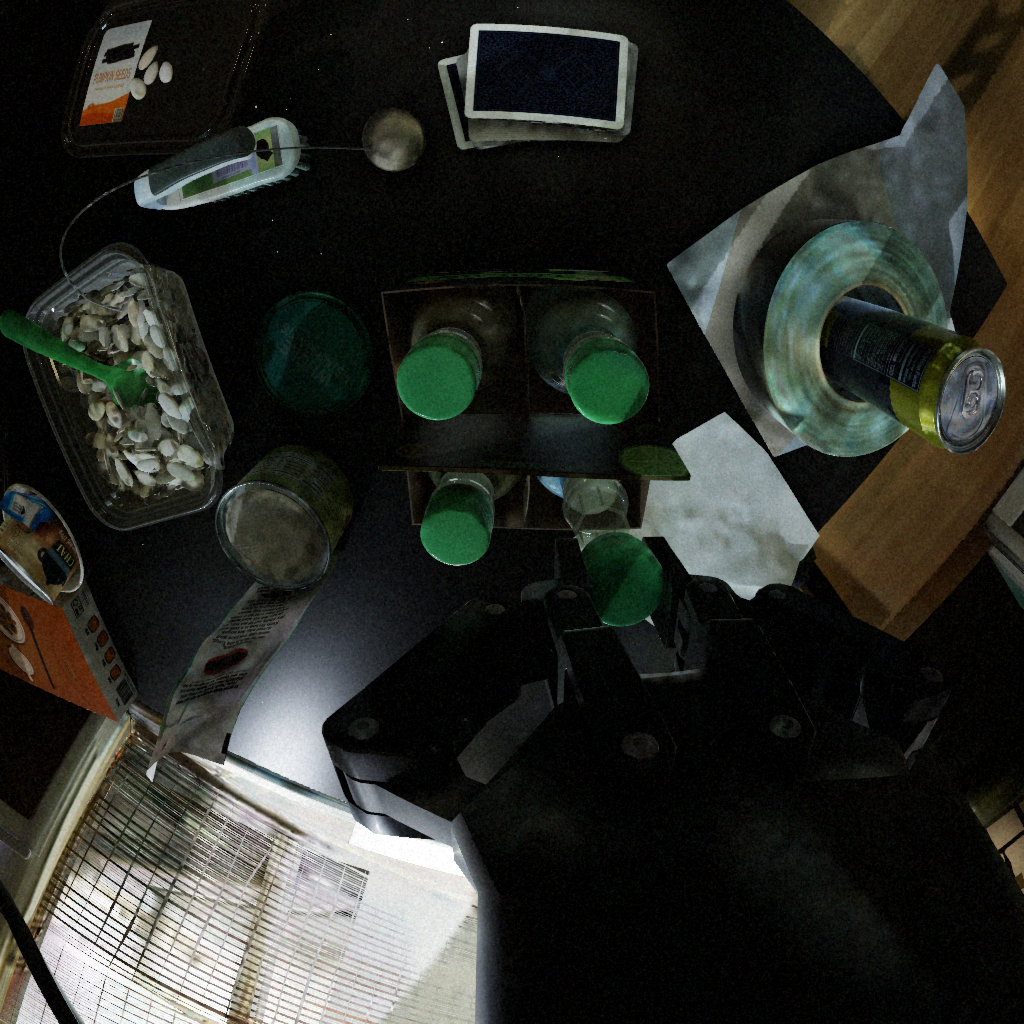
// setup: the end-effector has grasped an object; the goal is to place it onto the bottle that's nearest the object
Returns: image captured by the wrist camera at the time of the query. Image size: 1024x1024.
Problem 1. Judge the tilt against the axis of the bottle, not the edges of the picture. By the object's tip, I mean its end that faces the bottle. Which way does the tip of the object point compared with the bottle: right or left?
Left
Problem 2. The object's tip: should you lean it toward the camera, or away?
toward
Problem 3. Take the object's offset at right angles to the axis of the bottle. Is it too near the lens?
No
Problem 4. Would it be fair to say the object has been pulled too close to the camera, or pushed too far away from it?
pushed
